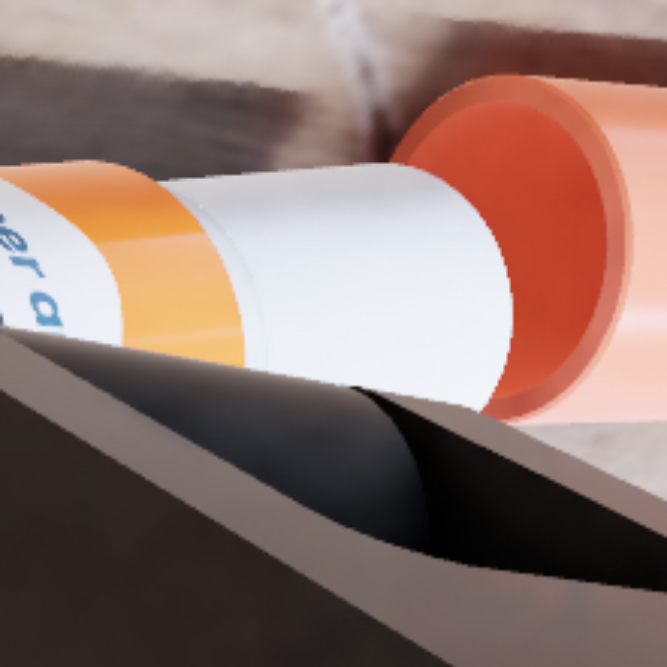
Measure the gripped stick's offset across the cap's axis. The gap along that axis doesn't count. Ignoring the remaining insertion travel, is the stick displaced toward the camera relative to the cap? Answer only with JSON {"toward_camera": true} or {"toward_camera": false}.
{"toward_camera": false}

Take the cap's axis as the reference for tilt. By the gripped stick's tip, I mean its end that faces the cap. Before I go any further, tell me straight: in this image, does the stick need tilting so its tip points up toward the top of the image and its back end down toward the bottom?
No

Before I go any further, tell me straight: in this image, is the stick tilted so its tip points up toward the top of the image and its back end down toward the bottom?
Yes

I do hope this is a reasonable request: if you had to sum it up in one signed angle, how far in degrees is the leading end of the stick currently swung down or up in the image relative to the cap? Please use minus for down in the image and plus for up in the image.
+5°

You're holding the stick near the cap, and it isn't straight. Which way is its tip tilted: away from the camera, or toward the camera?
away

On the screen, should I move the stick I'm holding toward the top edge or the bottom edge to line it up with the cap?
top

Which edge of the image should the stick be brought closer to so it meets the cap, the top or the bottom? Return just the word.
top
